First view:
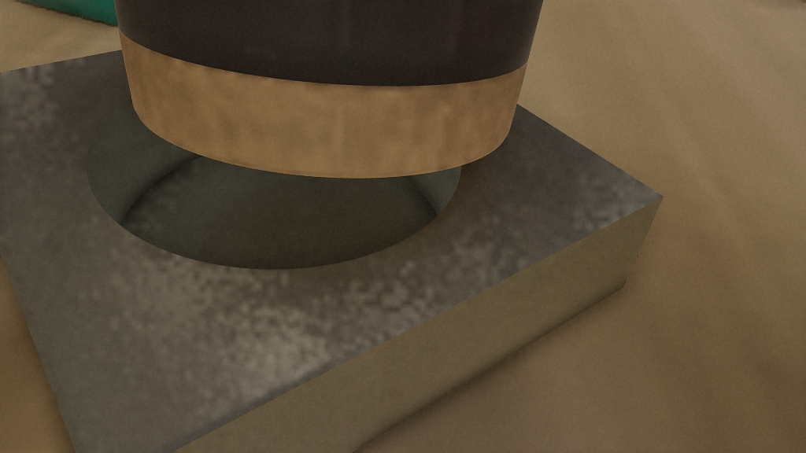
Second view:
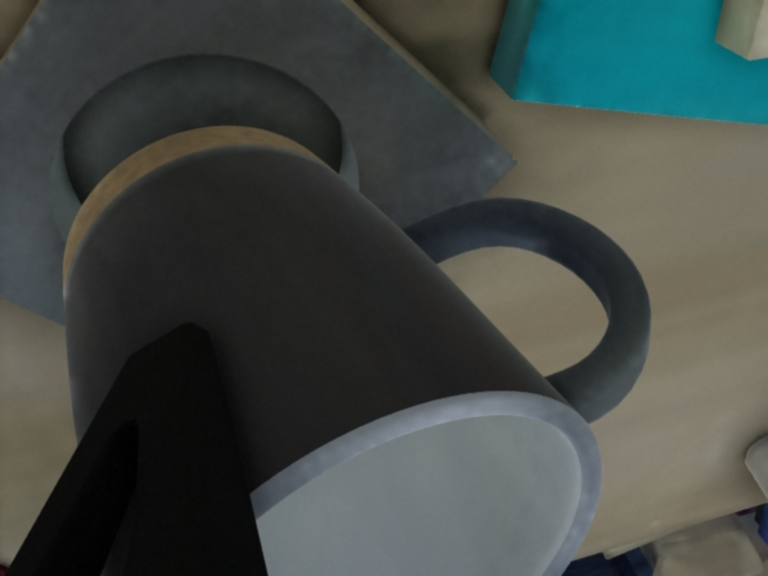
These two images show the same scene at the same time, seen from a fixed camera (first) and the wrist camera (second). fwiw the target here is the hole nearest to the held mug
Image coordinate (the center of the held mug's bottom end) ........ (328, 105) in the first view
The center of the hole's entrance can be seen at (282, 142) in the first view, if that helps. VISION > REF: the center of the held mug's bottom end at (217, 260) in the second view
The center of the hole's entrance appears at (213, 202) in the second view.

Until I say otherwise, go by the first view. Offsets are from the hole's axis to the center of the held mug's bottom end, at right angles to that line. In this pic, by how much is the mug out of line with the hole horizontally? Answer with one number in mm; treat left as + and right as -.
-10 mm

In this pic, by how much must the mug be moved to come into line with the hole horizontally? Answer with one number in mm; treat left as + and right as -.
+10 mm

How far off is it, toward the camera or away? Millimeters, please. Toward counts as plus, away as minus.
+4 mm

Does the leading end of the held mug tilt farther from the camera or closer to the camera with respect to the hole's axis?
Closer

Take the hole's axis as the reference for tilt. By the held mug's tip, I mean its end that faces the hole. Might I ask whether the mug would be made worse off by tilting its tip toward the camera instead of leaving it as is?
Yes

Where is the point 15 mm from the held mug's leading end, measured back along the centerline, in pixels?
(330, 29)

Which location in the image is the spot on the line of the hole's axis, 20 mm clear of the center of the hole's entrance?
(278, 57)

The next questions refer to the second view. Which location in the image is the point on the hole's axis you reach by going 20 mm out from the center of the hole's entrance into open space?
(216, 244)

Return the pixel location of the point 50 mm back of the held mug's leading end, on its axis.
(276, 382)

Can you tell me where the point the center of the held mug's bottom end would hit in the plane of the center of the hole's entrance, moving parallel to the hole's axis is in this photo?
(215, 236)

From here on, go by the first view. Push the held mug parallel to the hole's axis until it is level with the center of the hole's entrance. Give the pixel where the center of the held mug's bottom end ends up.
(327, 152)

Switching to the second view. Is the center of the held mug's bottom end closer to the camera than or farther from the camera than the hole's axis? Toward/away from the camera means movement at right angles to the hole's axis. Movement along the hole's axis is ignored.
Farther

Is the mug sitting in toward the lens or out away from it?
out
